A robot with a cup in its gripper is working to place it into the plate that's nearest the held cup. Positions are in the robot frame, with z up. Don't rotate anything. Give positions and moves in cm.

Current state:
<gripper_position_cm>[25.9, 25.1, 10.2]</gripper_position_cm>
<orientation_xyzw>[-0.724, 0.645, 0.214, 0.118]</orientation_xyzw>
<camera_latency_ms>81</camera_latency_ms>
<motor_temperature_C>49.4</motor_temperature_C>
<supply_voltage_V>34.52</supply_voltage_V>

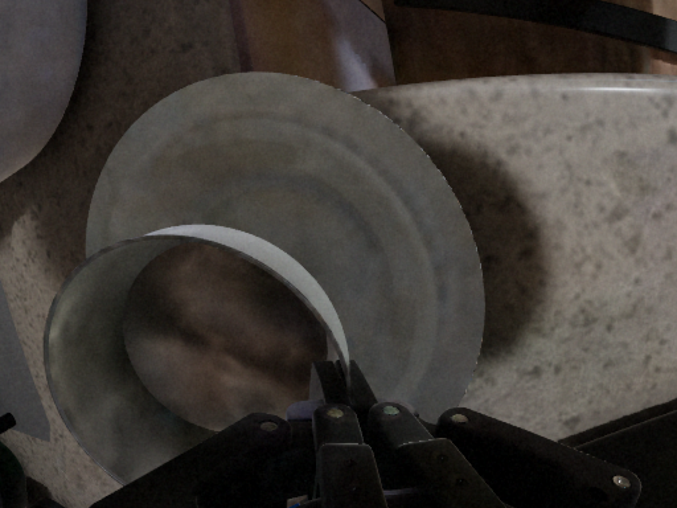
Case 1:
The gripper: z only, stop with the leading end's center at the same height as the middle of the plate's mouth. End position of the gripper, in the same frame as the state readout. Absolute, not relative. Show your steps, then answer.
Now at [25.9, 25.1, 10.2]
Move by [0.0, 0.0, -6.0]
x: 25.9 + 0.0 = 25.9
y: 25.1 + 0.0 = 25.1
z: 10.2 - 6.0 = 4.2
=> [25.9, 25.1, 4.2]
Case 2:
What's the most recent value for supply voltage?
34.52 V
